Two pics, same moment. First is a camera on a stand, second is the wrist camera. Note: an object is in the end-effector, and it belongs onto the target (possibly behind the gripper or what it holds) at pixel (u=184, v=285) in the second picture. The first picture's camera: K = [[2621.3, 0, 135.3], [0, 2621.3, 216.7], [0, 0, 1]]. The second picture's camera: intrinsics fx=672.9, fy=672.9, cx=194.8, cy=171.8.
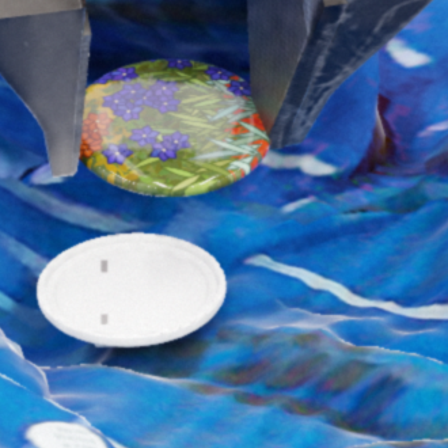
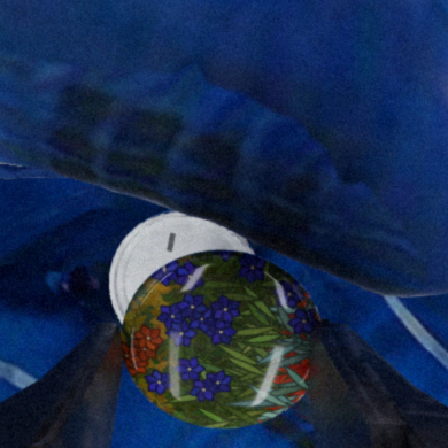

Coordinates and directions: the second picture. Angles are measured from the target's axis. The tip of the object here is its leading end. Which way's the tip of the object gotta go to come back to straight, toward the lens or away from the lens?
Away

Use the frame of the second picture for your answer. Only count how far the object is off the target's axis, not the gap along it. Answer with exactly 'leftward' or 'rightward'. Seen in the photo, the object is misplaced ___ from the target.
rightward

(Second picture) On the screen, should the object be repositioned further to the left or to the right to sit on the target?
It should be repositioned further to the left.
